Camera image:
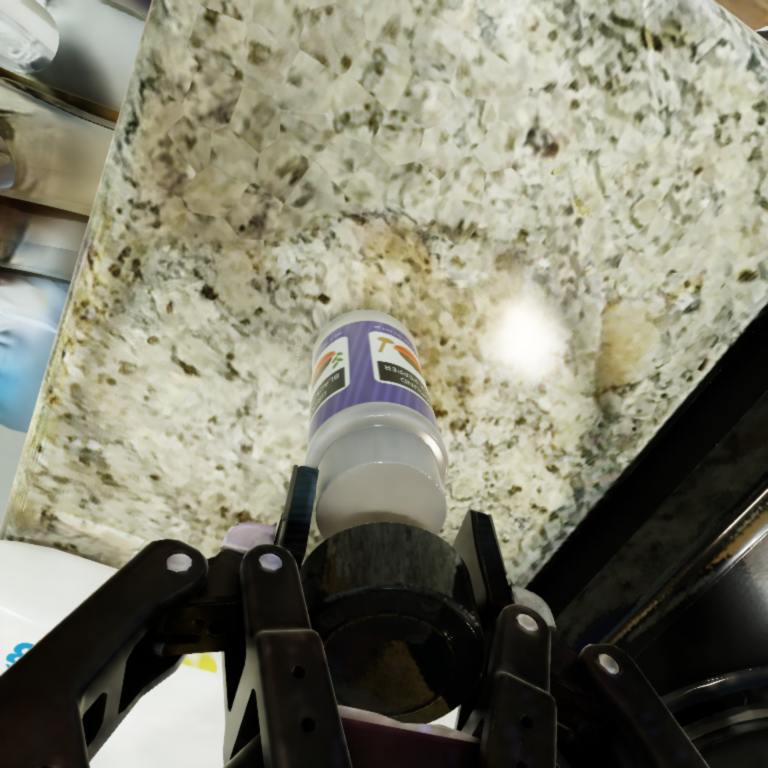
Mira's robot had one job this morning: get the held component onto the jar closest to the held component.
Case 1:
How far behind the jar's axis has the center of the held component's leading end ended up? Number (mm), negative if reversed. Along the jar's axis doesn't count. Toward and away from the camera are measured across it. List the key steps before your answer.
Leading end at x=383, y=594, jar at x=381, y=515
Gap along the axis ≈ 27.1 mm
Pushed straight on, it lands at x=376, y=520
Its miss has a component of 4.6 px away from the viewer
Scale that way ≈ 2.58 px/mm
Offset = 4.6 / 2.58 = 1.8 mm
Answer: 1.8
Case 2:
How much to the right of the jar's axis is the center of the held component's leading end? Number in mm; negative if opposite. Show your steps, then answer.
Leading end at x=383, y=594, jar at x=381, y=515
Gap along the axis ≈ 27.1 mm
Pushed straight on, it lands at x=376, y=520
Its miss has a component of 5.7 px to the left
Scale that way ≈ 3.4 px/mm
Offset = 5.7 / 3.4 = 1.7 mm
Answer: -1.7
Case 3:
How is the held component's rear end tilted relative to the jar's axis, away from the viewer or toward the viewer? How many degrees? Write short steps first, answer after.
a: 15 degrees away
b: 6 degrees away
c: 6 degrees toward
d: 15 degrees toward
If it were straight, the held component would be seen about 49° from end-on
It's seen about 43° from end-on
Its rear end leans 49 - 43 = 6° toward the viewer, so its leading end points away from the viewer
Answer: c
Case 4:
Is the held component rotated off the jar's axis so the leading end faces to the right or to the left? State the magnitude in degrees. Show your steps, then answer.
Leading end at x=383, y=594
20 mm back along its center line: x=385, y=660
If it were straight, that would be at x=390, y=666
The difference has a component of 3.8 px to the left
At about 4.5 px/mm, that's 3.8 / 4.5 = 0.8 mm
Its rear end leans asin(0.8 / 20) = 2° that way, so its leading end points to the right
Answer: 2 degrees right
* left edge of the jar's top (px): x=315, y=522
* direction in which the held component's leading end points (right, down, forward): [-0.03, -0.39, 0.92]
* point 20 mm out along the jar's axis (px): x=387, y=567
